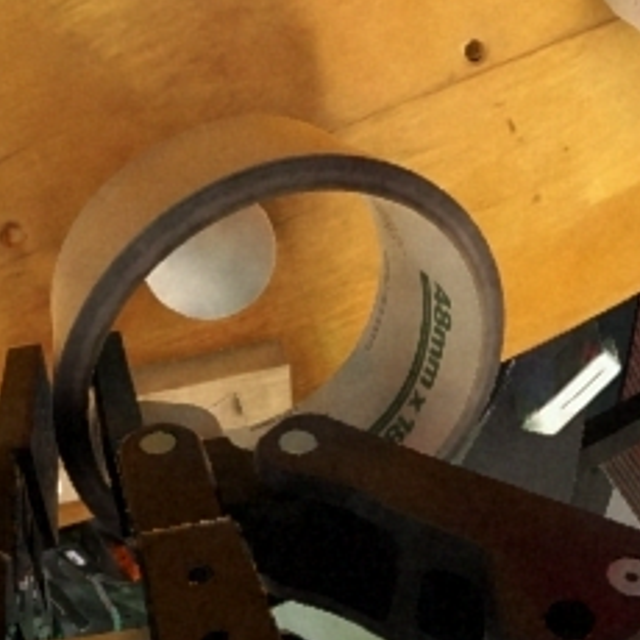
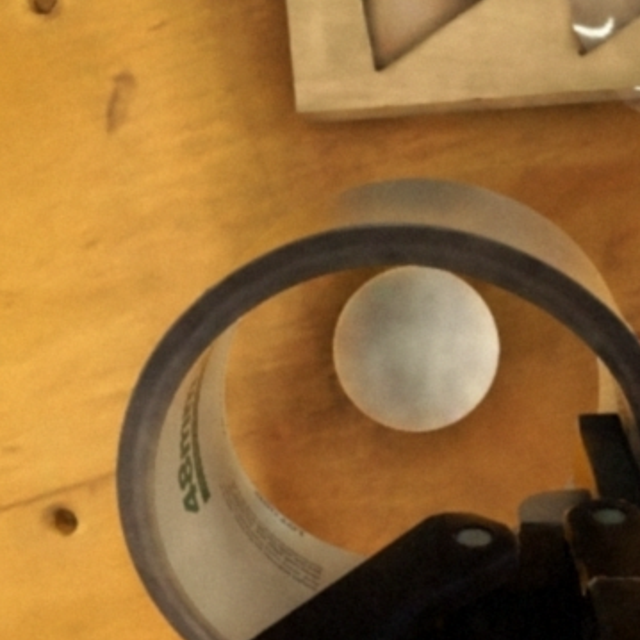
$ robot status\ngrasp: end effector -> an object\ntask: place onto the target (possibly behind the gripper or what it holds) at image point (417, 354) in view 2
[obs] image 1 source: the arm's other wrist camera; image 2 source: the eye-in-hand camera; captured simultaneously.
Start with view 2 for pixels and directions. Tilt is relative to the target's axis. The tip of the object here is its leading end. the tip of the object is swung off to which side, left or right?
right
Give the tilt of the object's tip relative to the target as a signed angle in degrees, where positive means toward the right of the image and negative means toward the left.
+3°
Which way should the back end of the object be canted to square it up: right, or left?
It should be canted right.
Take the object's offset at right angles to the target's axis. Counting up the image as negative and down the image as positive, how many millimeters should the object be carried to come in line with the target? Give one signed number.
-7 mm
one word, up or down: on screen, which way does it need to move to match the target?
up
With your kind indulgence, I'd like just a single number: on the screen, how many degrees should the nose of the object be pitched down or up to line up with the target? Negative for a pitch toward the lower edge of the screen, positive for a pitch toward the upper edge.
-14°
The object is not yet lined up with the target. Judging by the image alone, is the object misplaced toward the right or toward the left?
Toward the left
